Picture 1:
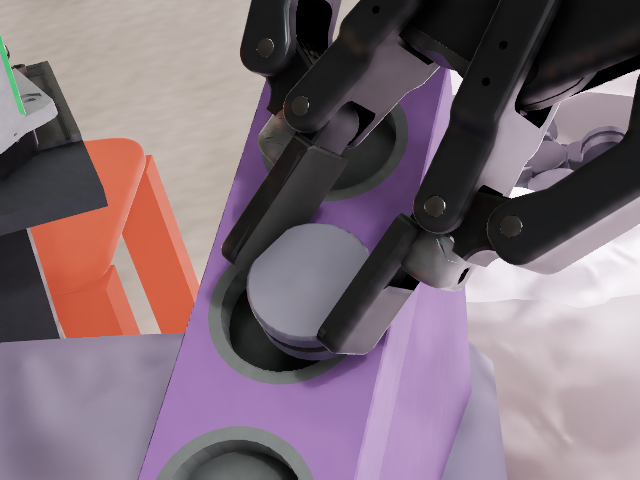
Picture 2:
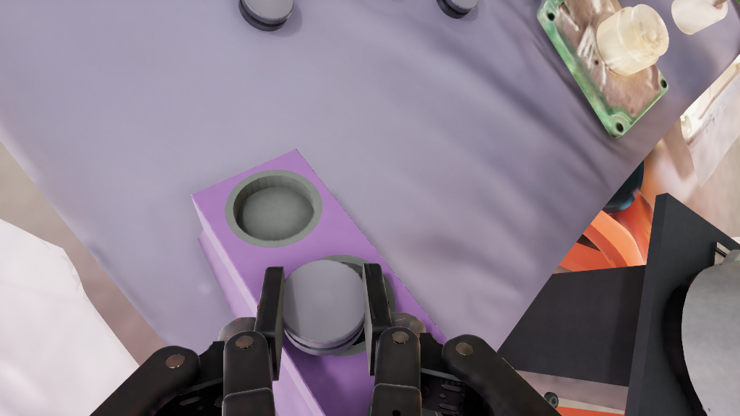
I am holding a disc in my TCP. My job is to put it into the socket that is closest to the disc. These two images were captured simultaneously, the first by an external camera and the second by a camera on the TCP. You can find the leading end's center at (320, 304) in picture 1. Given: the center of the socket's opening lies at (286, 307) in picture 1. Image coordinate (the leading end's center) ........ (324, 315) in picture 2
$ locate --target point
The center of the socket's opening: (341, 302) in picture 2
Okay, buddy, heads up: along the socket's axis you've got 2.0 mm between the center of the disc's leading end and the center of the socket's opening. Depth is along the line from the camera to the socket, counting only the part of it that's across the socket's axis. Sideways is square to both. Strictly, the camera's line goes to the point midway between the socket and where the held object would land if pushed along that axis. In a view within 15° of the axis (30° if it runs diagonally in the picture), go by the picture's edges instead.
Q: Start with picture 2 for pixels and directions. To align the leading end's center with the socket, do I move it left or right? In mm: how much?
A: Right, 7 mm

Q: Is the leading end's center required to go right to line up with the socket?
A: Yes

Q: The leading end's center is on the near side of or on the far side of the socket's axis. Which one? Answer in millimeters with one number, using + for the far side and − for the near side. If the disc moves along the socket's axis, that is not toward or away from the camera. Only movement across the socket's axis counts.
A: -7

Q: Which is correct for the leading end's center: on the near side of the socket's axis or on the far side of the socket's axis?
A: Near side
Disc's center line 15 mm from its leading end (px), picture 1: (310, 280)
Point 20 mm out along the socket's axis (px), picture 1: (271, 274)
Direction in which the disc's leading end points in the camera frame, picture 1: [0.16, 0.47, 0.87]
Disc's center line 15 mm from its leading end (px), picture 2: (323, 299)
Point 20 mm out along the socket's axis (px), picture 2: (343, 280)
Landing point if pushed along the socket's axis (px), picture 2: (324, 317)
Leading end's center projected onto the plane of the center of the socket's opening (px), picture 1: (321, 307)
